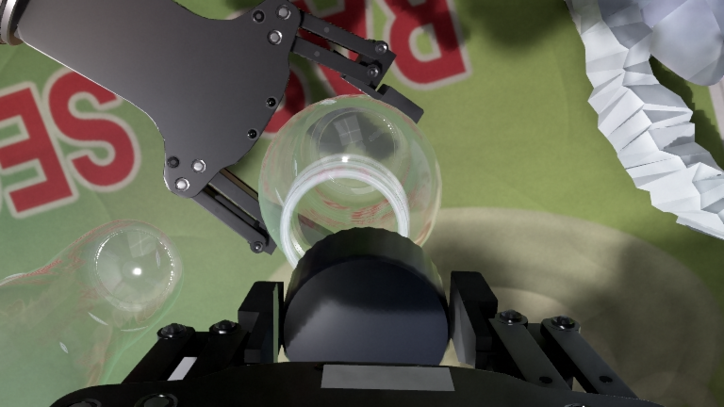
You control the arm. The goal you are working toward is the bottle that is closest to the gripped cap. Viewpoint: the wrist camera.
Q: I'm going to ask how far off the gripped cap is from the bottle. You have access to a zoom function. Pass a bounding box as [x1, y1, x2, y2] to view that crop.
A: [160, 7, 560, 407]
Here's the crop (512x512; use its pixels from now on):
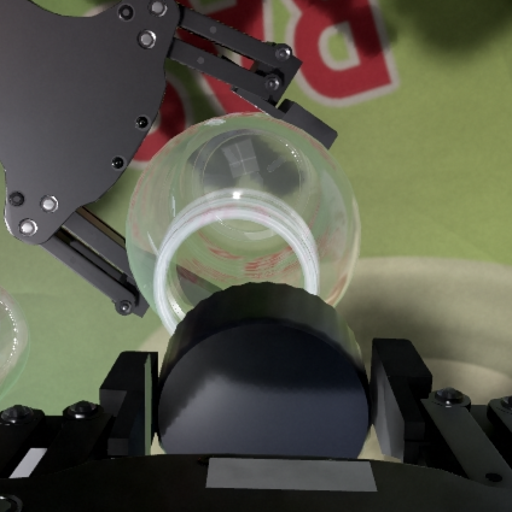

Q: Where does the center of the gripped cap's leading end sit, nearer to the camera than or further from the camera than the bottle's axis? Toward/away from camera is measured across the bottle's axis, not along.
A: Further

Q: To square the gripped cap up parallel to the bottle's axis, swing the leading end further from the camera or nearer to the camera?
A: Further

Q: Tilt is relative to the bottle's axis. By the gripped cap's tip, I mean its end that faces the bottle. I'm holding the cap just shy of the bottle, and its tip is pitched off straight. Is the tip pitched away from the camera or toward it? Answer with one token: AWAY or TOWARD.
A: TOWARD
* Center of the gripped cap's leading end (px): (263, 374)
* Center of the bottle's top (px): (235, 288)
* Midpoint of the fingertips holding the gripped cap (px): (264, 383)
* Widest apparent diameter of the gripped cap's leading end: 200 px
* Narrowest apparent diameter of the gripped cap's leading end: 178 px
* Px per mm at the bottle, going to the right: 4.9
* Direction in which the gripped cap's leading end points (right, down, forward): [0.01, -0.32, 0.95]
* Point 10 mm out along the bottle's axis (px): (234, 300)

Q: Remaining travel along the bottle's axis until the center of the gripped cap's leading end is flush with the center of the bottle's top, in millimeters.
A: Hard to tell when looking along the axis: about 0 to 7 mm. A side view would settle it.
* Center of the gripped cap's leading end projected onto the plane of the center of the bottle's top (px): (262, 367)
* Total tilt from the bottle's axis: 8°
